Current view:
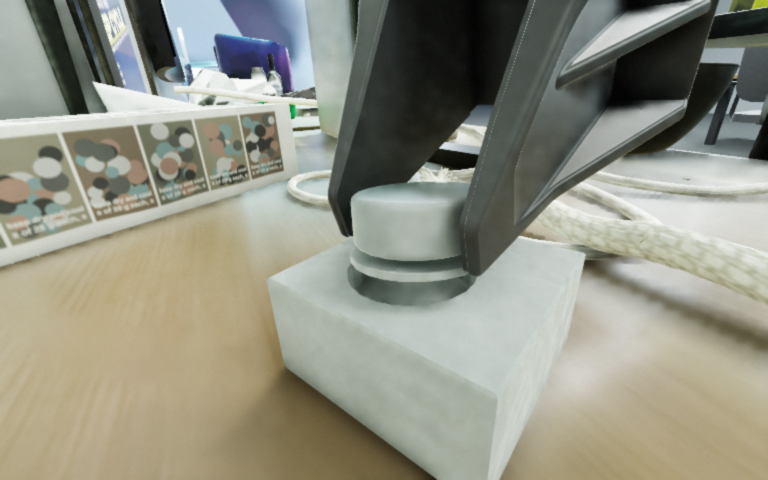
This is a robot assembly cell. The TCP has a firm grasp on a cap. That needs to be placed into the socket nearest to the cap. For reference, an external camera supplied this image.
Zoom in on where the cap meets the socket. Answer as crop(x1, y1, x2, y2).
crop(200, 150, 530, 480)
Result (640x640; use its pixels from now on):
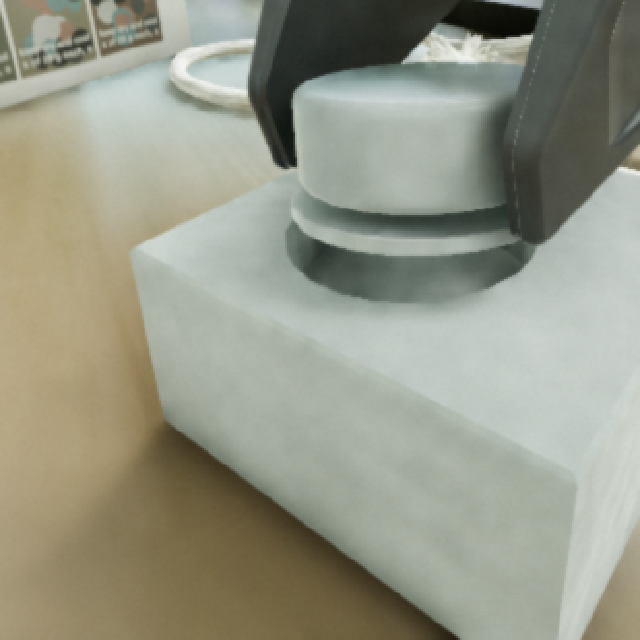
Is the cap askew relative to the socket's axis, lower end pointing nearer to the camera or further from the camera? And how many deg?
Nearer, 7°
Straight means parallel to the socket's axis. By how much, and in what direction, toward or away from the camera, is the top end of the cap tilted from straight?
7° away from the camera
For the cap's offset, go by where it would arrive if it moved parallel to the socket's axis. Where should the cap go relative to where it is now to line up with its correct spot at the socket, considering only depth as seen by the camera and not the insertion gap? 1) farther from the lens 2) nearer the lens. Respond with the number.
1
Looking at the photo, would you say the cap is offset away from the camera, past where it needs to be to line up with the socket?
No
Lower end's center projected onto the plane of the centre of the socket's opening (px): (426, 246)
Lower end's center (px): (426, 201)
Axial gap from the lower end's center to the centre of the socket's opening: 6 mm
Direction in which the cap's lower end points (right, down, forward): [0.05, 0.96, 0.29]
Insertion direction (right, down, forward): [0.04, 0.91, 0.41]
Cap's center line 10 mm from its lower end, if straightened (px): (426, 118)
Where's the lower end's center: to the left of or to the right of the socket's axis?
Right
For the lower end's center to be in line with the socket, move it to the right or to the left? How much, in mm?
Left, 2 mm
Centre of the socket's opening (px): (411, 227)
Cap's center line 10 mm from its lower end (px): (423, 115)
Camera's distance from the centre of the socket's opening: 8.3 cm
